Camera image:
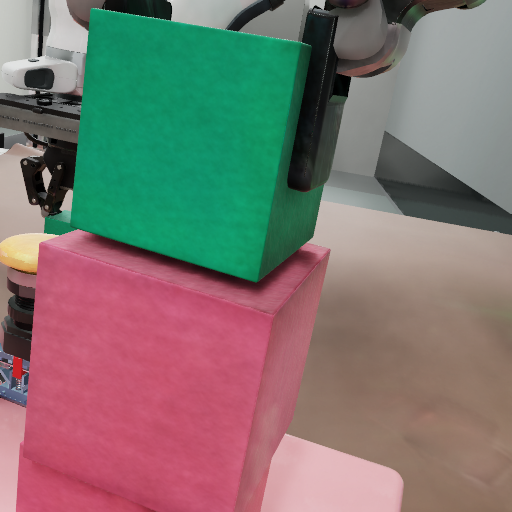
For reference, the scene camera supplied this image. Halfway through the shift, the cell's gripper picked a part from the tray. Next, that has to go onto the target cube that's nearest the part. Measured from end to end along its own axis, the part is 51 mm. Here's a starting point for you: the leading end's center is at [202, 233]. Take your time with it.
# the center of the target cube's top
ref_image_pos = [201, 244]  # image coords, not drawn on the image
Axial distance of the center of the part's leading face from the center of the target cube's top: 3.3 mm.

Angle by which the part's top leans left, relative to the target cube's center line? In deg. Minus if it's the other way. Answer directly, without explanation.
-1
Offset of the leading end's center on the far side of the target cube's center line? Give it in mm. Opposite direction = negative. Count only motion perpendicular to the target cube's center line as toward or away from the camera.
-0.1
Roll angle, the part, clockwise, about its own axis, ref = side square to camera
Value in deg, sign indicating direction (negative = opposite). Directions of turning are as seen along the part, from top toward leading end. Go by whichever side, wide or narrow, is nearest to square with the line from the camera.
+23
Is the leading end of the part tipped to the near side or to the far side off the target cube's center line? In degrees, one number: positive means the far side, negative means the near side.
0
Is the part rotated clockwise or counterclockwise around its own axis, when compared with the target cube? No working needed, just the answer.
clockwise
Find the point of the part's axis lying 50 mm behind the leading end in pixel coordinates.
[233, 37]
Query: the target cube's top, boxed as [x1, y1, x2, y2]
[33, 201, 332, 312]
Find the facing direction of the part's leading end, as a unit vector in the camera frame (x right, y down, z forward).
[-0.17, 0.93, 0.31]
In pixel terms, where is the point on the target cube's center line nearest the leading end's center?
[203, 233]
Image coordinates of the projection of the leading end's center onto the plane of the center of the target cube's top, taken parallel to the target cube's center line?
[201, 244]
